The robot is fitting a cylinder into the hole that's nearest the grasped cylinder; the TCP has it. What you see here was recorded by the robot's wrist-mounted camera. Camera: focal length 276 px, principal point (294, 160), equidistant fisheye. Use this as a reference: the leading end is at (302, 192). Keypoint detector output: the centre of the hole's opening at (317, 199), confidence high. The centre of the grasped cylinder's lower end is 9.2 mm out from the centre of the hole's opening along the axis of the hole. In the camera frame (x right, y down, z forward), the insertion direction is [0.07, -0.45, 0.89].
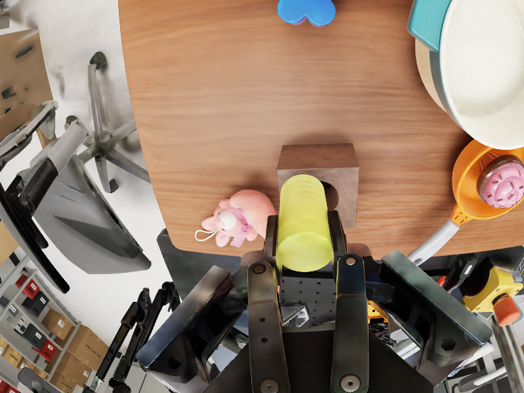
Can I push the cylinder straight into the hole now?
Not yet. Swing the cylinder's back end 4° left, pivoting on its leading end. Shift the cylinder 11 mm right and 11 mm to the far side. Then push it straight in.
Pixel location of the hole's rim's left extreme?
(295, 198)
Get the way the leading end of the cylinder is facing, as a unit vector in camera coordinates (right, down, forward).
[0.00, -0.46, 0.89]
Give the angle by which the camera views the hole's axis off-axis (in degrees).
35°
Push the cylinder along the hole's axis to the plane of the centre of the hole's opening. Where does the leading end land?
(303, 185)
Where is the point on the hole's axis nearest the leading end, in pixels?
(317, 206)
